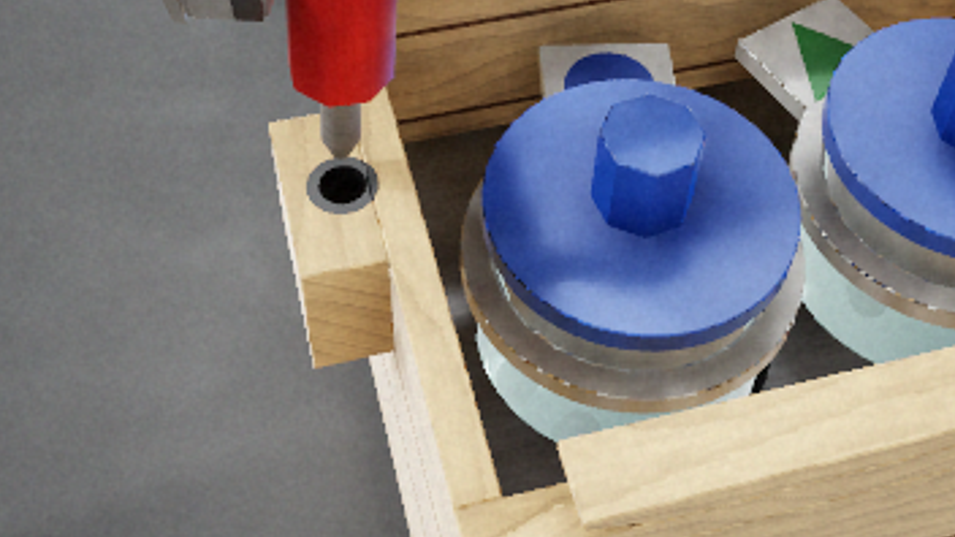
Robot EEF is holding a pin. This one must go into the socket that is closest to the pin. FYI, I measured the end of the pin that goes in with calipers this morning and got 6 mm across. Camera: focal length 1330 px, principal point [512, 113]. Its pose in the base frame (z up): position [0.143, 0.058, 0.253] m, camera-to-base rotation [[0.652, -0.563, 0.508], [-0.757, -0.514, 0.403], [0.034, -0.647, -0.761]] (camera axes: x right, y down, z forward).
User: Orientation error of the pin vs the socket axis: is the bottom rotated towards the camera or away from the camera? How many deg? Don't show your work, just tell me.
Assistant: 1.2° towards
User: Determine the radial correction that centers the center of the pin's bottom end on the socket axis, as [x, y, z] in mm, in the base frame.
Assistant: [-2.6, -2.7, 0.0]
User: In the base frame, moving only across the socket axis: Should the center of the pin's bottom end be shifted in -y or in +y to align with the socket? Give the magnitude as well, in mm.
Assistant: 2.7 mm -y
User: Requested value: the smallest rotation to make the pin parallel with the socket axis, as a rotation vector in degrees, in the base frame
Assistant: [-1, -4, 0]
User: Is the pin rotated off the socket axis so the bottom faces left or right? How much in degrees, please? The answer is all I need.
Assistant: 3.8° left
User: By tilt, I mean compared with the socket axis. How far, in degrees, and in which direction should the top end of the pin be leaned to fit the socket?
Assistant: 3.8° to the left
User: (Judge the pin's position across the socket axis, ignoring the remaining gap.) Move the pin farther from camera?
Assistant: No
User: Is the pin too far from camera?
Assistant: Yes
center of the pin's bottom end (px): [340, 152]
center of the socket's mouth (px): [342, 184]
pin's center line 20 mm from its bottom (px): [340, 60]
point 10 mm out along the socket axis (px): [338, 143]
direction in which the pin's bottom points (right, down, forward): [-0.10, 0.67, 0.74]
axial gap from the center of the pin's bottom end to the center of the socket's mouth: 3.1 mm
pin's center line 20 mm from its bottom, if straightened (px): [331, 62]
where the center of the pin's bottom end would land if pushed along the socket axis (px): [342, 165]
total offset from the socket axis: 3.7 mm
